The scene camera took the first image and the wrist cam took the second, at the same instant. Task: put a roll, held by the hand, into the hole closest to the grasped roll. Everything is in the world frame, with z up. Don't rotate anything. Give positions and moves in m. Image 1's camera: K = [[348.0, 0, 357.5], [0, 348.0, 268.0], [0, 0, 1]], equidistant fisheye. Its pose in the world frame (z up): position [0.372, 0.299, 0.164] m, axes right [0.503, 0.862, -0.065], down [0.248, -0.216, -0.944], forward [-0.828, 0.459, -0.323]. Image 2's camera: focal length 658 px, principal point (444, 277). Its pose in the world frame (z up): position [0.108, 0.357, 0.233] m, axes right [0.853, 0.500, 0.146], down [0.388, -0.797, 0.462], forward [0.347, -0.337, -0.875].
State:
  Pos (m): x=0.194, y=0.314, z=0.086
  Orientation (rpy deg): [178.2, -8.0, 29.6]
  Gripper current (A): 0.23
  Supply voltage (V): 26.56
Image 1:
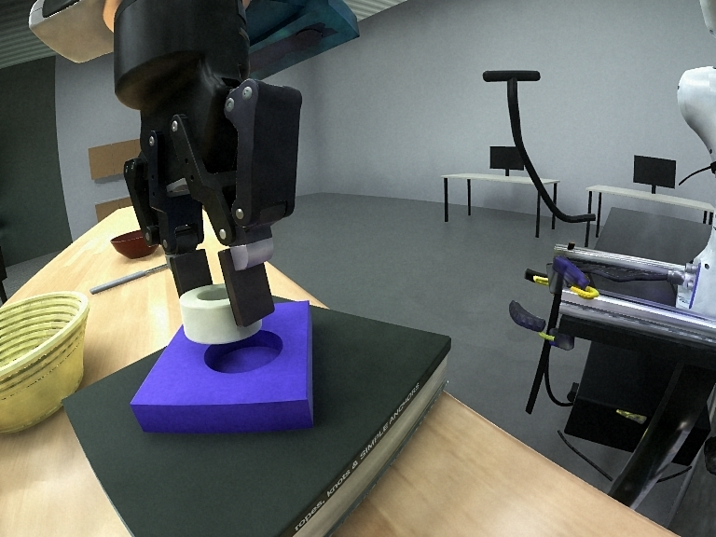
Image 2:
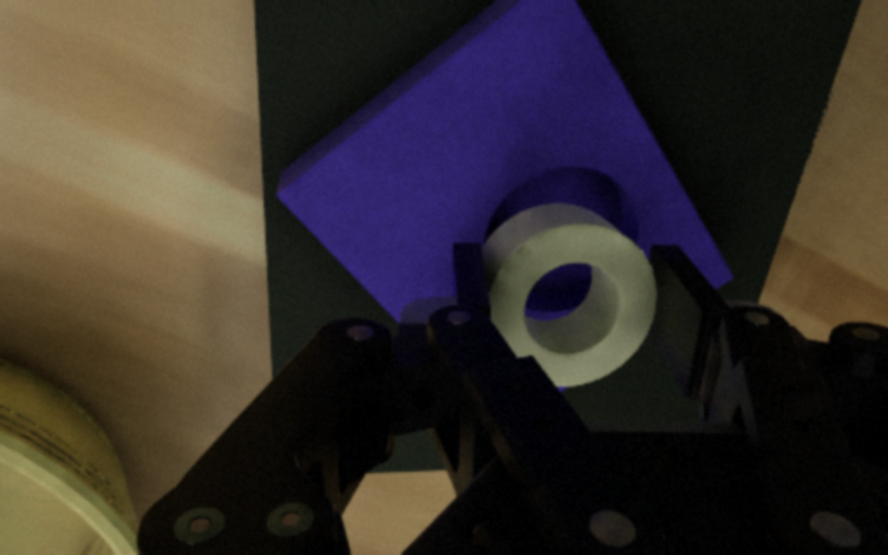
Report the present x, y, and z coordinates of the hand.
x=0.194, y=0.314, z=0.086
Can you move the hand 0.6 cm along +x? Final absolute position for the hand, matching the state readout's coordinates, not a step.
x=0.200, y=0.314, z=0.086
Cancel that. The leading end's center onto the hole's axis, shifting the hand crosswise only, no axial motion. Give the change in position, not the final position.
x=0.004, y=0.008, z=0.000
